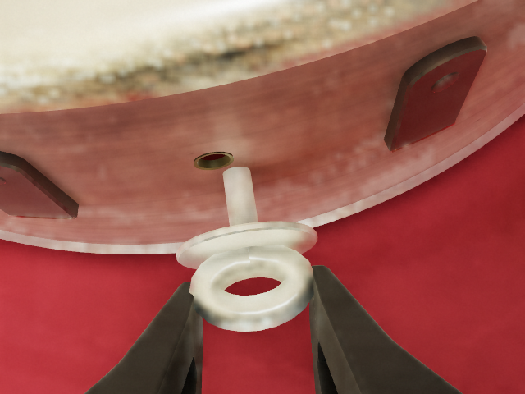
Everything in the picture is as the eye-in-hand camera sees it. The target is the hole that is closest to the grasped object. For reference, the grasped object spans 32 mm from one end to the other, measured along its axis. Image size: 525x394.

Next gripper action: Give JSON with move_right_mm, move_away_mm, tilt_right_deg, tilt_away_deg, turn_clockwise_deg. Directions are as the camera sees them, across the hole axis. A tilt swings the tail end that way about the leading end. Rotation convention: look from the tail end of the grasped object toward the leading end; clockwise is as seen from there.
{"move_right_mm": -4.1, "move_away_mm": -3.7, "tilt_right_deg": 1, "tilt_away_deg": 1, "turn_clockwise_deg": 0}
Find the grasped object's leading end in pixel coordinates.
(236, 172)
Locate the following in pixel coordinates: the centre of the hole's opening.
(213, 162)
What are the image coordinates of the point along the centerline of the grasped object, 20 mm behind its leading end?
(250, 268)
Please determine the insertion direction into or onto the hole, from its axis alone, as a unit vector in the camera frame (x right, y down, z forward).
[-0.17, -0.93, 0.33]
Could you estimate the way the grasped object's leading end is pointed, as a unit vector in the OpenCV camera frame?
[-0.15, -0.93, 0.34]
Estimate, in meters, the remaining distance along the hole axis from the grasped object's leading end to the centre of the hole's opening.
0.001 m
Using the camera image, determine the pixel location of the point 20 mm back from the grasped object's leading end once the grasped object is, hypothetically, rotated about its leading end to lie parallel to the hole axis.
(252, 268)
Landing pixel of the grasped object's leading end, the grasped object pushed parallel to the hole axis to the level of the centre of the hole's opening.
(235, 166)
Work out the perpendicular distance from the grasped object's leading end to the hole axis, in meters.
0.006 m
